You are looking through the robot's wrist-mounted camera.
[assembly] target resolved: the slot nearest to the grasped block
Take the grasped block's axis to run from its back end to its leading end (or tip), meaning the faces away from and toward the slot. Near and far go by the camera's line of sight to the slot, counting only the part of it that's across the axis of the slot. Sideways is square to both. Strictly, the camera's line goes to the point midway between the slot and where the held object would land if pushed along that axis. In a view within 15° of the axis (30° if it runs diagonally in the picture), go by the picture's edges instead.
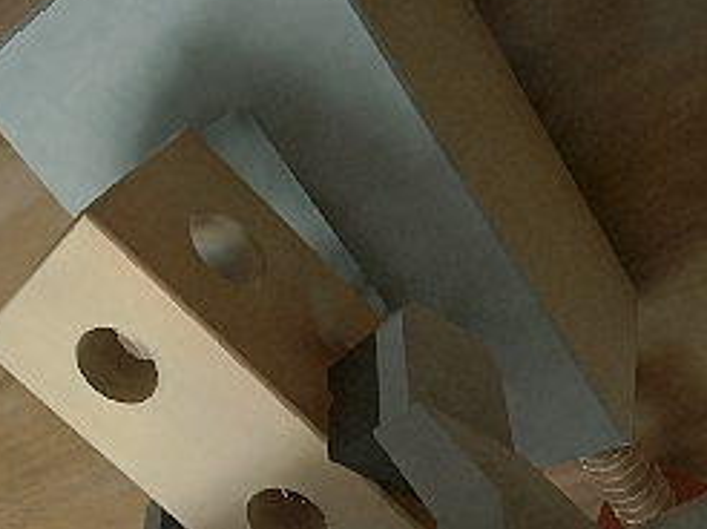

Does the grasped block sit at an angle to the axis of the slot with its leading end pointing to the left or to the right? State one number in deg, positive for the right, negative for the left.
3
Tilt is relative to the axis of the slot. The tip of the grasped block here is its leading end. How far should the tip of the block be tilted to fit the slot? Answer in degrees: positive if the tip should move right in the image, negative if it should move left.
-3°
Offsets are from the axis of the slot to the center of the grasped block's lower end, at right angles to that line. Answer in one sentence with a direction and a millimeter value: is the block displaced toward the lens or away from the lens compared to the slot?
It is displaced 2.2 mm toward the lens.
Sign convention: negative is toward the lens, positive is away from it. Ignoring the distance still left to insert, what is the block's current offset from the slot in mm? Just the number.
-2.2
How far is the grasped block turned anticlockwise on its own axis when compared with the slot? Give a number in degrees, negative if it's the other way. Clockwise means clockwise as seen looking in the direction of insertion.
13
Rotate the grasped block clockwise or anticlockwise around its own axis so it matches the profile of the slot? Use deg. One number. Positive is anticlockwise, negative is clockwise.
-13
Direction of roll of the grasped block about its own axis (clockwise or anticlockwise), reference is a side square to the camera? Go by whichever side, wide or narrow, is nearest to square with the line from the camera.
clockwise
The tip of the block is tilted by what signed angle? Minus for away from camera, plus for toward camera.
-4°
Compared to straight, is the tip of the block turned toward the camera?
No
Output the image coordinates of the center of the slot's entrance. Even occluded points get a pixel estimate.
[288, 307]
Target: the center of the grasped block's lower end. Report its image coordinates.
[279, 329]
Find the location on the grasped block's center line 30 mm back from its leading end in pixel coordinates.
[204, 446]
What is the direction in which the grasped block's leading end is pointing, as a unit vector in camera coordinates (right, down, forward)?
[0.31, -0.56, 0.77]
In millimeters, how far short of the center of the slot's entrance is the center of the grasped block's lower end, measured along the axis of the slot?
8.2 mm
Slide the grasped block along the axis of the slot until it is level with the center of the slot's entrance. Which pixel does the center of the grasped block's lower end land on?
[295, 299]
